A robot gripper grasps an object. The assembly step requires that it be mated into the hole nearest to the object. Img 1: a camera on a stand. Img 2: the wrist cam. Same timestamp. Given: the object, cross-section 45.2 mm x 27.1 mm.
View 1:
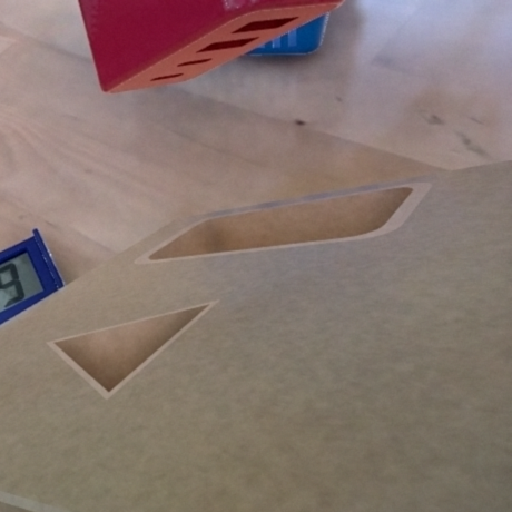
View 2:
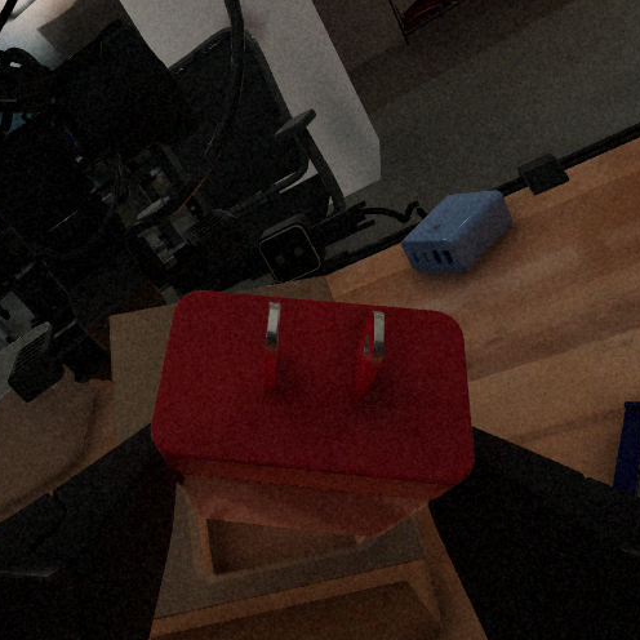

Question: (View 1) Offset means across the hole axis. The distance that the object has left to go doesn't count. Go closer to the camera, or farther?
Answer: Closer.

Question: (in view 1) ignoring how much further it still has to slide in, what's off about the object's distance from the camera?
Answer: it's too far

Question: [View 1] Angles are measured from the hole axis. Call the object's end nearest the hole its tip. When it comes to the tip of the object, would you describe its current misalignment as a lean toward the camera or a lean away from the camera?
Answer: Toward

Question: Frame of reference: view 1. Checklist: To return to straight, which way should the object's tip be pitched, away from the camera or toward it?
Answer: The tip should be pitched 7° away from the camera.

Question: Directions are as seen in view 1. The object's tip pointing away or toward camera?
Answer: toward

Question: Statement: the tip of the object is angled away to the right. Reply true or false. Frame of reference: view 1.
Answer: false

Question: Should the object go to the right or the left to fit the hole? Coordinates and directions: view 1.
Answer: It should go to the right.

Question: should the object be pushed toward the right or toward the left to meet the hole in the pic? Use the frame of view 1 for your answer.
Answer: toward the right

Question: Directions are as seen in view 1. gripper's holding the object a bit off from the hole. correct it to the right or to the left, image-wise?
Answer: to the right
